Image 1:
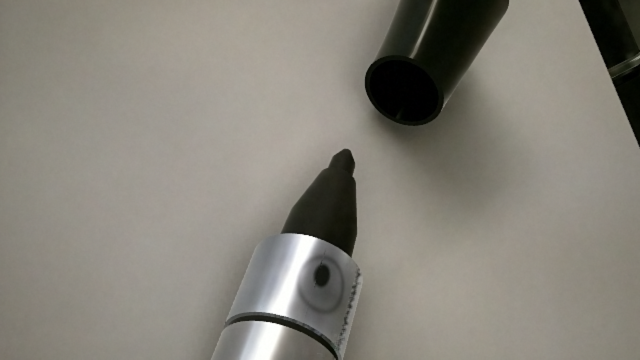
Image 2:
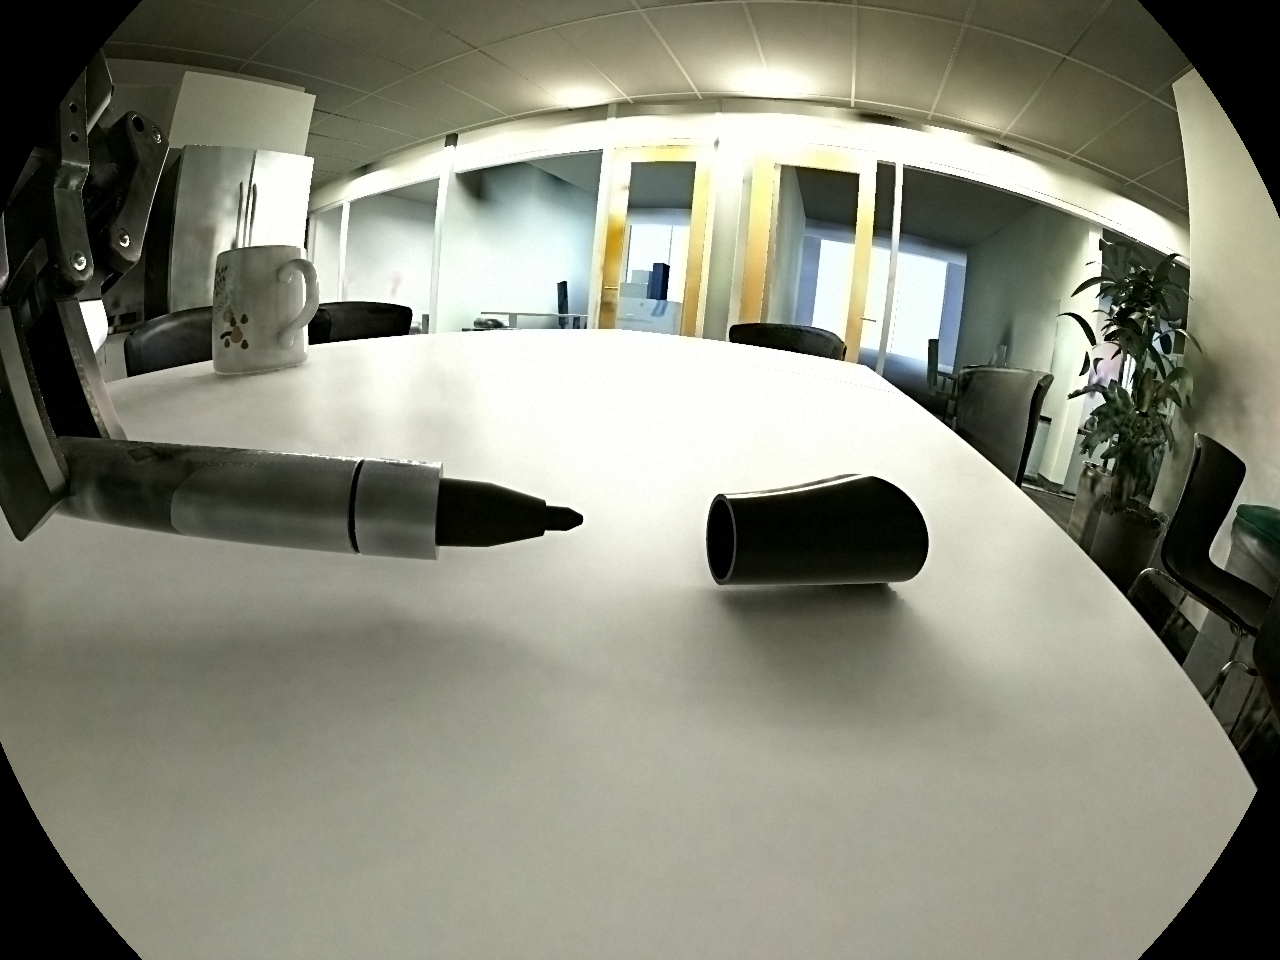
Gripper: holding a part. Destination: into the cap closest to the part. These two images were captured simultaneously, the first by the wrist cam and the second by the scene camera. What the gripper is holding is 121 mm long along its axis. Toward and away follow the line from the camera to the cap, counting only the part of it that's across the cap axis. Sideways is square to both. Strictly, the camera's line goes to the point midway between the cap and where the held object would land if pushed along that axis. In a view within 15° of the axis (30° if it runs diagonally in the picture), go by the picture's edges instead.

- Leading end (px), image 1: (347, 150)
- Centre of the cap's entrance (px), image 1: (403, 91)
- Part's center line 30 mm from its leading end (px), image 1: (294, 307)
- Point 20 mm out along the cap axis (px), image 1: (360, 159)
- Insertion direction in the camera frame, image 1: [0.43, -0.65, 0.63]
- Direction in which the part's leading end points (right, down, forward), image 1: [0.25, -0.71, 0.65]
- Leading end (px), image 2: (583, 519)
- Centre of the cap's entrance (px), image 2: (720, 539)
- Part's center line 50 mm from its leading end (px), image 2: (287, 499)
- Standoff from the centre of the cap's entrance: 23 mm
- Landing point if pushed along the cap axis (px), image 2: (715, 520)
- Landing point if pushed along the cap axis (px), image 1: (398, 72)
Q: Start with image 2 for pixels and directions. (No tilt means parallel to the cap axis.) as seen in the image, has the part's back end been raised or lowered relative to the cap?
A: it's been raised.
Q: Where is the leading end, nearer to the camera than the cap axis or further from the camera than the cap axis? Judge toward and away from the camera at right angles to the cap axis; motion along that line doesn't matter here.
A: Further
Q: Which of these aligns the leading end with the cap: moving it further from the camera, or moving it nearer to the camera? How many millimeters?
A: Nearer, 2 mm
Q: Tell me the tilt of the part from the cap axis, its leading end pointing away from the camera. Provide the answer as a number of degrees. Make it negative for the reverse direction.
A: 11
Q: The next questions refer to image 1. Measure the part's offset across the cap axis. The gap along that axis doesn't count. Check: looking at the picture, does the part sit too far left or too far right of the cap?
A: Too far left
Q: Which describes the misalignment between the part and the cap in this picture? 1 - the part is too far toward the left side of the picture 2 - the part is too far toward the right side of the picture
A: 1
